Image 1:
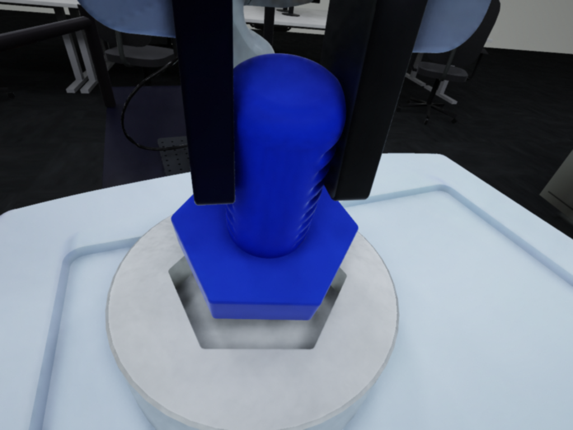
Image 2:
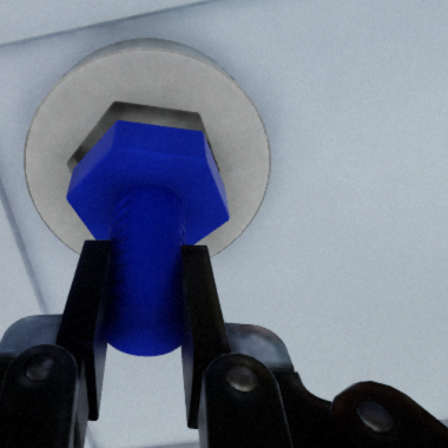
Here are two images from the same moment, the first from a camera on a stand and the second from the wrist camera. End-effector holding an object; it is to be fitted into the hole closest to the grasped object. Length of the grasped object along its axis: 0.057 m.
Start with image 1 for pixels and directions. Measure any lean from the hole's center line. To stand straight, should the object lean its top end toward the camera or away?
away
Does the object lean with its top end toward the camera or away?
toward
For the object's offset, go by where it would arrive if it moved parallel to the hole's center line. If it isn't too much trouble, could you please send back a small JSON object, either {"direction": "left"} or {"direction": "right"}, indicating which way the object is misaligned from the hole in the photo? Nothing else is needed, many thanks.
{"direction": "right"}
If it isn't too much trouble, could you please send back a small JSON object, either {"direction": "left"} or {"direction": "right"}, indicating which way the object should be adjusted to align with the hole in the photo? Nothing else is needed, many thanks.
{"direction": "left"}
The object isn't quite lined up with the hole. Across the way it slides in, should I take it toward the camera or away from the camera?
toward
